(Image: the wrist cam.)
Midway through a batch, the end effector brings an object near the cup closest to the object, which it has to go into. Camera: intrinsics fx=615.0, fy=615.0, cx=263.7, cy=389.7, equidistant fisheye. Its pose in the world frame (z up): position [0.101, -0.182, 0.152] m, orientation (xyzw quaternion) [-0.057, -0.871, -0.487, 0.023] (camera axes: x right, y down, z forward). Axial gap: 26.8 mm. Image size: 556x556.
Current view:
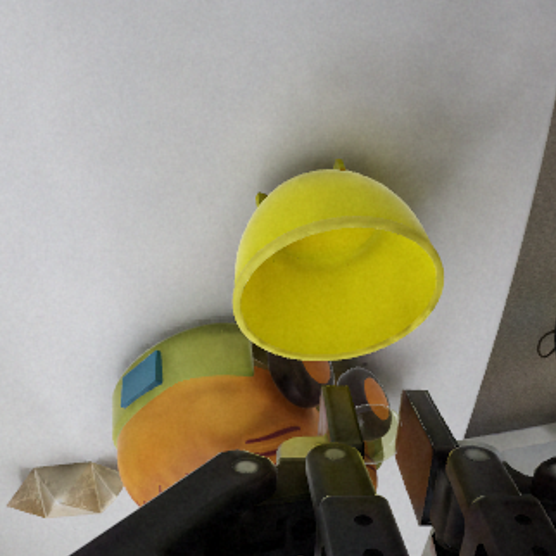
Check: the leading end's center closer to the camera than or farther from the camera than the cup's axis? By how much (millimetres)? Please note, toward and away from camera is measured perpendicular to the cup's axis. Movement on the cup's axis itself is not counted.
26 mm farther
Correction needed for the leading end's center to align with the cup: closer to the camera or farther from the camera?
Closer
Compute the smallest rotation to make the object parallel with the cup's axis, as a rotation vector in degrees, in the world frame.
[-27, -4, 0]
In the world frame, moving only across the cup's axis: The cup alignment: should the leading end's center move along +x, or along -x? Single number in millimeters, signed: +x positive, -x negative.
4
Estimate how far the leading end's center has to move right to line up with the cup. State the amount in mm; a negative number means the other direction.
0
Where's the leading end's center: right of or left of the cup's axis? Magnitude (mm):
0 mm
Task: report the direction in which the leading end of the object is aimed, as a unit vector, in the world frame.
[-0.07, 0.45, -0.89]
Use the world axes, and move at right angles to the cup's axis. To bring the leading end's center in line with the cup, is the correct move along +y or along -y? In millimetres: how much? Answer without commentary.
26 mm -y
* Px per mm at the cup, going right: 3.7
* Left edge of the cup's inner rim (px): [244, 322]
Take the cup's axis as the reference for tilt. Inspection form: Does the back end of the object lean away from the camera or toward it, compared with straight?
The back end leans 27.1° toward the camera.
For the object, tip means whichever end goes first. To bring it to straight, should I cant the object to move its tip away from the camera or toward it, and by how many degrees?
Tip toward the camera, 27.1°
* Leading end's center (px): [369, 429]
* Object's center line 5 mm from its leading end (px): [371, 440]
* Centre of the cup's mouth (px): [340, 301]
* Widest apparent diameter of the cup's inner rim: 199 px
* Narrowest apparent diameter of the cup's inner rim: 125 px
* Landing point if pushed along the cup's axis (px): [353, 352]
